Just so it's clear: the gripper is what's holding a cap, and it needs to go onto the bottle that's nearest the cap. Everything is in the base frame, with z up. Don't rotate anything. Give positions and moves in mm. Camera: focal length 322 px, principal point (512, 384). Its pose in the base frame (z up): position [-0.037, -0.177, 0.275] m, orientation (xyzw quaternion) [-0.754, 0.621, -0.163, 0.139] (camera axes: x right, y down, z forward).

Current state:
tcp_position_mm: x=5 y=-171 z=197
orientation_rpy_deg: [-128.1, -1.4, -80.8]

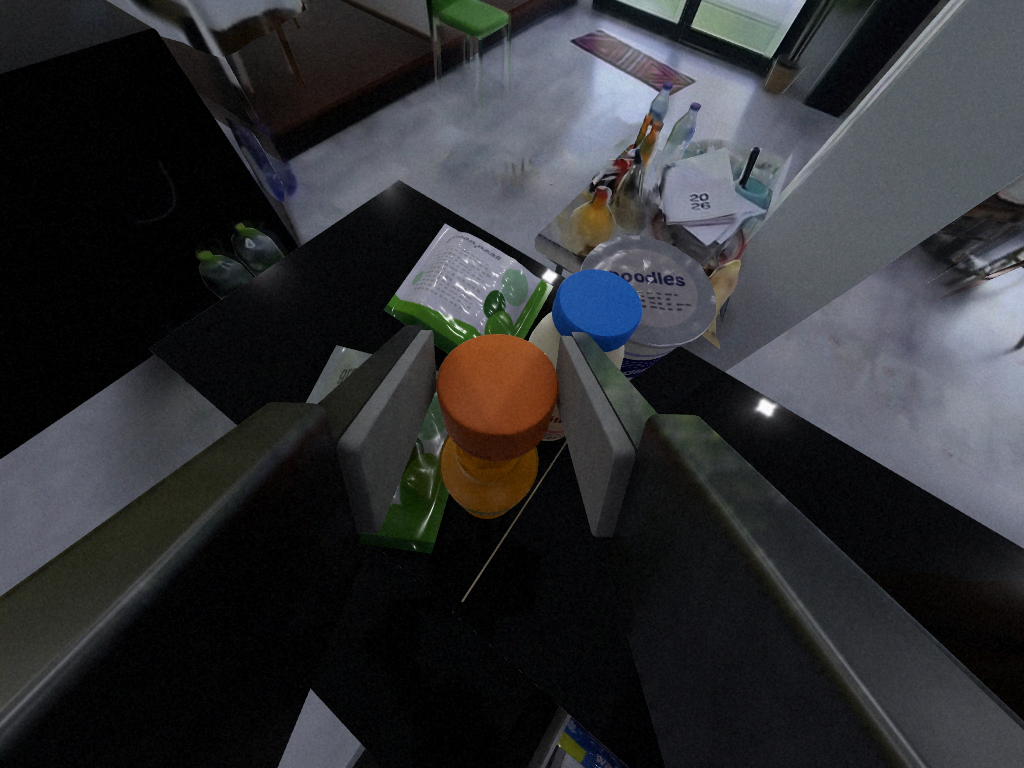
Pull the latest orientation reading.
[-128.1, -1.4, -80.8]

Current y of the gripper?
-171 mm

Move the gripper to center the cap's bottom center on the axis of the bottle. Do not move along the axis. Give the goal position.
x=3 y=-170 z=197

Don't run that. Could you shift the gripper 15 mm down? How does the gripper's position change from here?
x=0 y=0 z=-15
